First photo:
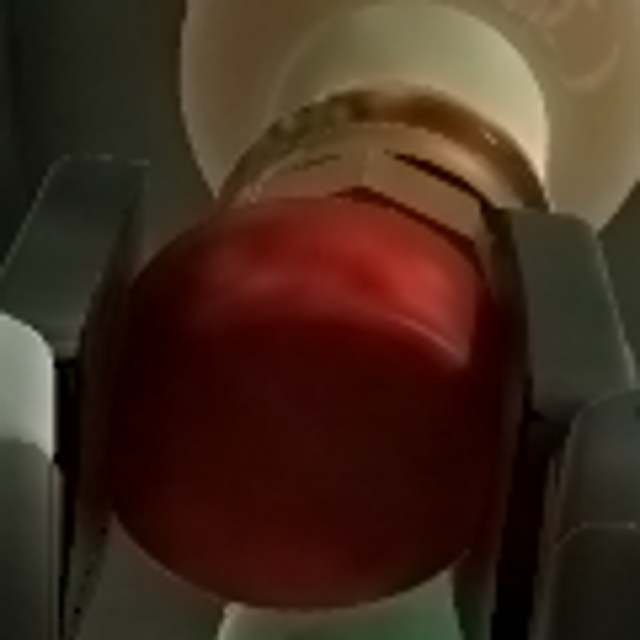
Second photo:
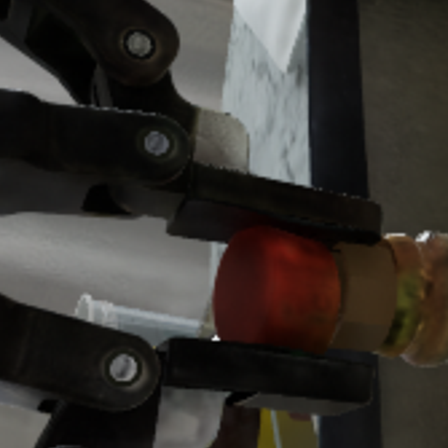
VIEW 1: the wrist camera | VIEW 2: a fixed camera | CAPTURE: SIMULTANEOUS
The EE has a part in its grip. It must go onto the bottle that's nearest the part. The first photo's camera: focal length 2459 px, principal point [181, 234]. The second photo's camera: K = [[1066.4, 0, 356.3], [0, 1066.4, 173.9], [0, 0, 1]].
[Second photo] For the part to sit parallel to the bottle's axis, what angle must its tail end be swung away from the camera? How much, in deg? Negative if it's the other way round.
13
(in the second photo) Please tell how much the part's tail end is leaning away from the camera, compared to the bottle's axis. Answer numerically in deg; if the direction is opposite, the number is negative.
-13
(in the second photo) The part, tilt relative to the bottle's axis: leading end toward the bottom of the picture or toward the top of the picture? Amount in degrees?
5 degrees down
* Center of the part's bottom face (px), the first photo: [306, 352]
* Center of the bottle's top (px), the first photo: [350, 337]
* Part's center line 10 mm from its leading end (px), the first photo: [291, 441]
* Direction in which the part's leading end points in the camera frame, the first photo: [0.13, -0.51, 0.85]
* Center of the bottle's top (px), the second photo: [328, 293]
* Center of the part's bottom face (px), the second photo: [303, 304]
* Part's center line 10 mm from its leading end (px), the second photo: [257, 295]
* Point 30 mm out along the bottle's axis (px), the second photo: [173, 276]
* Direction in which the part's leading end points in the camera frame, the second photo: [0.81, 0.23, 0.54]
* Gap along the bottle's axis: 4.9 mm
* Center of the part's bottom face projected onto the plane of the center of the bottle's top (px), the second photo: [327, 307]
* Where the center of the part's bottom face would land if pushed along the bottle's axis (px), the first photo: [313, 328]
